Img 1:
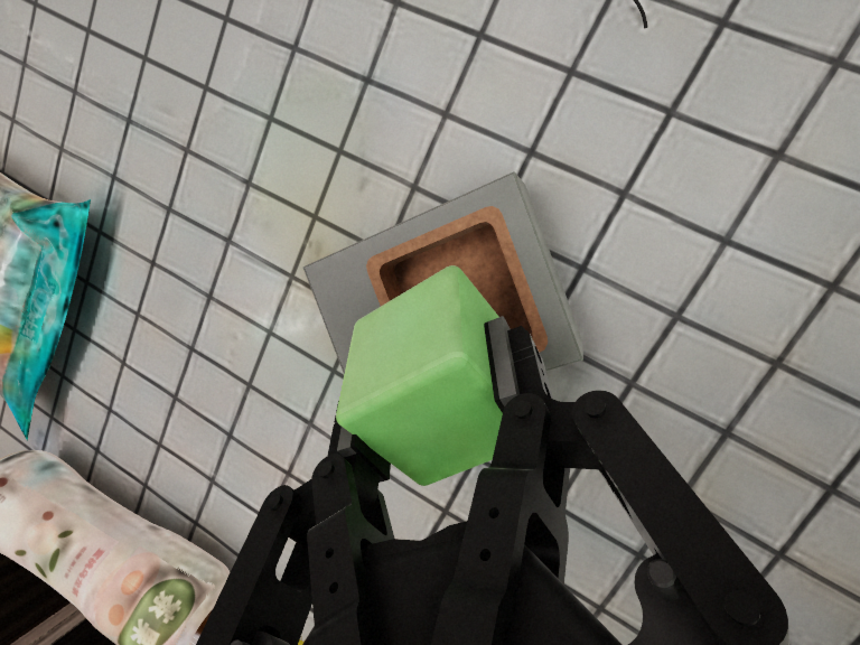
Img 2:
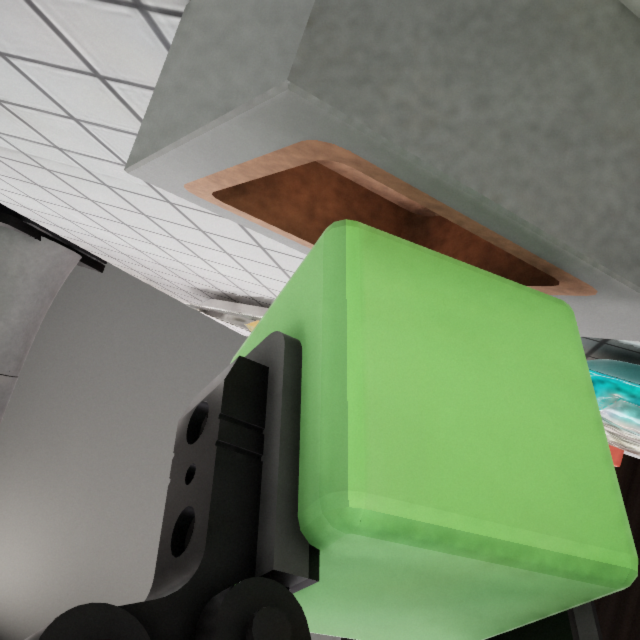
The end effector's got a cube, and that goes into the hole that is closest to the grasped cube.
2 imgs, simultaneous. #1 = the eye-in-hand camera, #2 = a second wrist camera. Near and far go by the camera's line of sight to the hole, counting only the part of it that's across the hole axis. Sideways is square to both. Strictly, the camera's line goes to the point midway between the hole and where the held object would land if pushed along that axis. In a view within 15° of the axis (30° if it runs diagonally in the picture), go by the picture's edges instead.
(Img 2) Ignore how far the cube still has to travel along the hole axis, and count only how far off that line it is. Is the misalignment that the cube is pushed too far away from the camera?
No
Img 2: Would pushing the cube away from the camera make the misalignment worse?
No
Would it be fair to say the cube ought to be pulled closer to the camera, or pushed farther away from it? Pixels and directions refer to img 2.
pushed
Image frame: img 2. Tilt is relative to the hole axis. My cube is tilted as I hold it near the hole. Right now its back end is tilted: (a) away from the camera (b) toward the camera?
b
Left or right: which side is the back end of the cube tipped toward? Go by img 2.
Right
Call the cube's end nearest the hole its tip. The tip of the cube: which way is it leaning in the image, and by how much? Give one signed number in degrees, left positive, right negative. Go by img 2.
16°
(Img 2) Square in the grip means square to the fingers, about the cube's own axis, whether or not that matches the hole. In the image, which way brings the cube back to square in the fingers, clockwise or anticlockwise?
clockwise
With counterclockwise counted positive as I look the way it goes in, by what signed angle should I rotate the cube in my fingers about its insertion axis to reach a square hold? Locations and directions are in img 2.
-9°
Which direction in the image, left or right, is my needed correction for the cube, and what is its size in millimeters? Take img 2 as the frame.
Left, 9 mm
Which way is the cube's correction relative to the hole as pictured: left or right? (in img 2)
Left
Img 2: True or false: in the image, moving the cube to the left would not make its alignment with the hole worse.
True
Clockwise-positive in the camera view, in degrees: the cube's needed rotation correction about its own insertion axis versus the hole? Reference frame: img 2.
9°
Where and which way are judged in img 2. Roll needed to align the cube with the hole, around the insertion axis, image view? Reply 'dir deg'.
cw 9
